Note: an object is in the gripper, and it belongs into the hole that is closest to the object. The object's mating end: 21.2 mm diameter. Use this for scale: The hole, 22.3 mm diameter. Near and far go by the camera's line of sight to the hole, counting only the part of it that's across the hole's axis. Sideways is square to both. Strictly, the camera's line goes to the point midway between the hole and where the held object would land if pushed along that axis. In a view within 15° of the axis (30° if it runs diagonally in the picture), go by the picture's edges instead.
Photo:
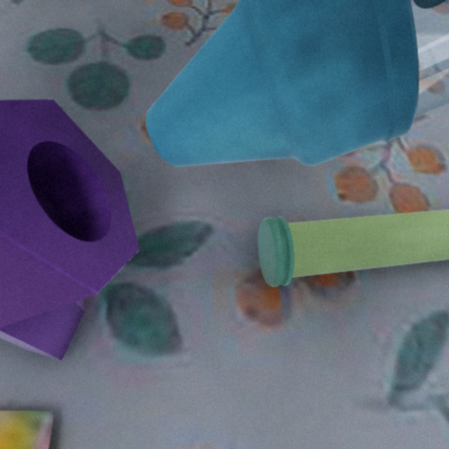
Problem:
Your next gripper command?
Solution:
Move the object 2.1 mm toward the bottom of the picture and 1.5 mm to the near side. Then guide it straight in.
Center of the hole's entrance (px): [75, 192]
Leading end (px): [160, 140]
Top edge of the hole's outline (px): [43, 141]
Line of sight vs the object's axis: 70°
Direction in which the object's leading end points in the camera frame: [-0.91, 0.30, 0.29]

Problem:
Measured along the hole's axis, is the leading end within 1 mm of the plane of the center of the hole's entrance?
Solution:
No
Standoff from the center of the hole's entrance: 22.5 mm
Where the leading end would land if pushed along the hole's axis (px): [73, 181]
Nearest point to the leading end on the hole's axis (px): [163, 152]
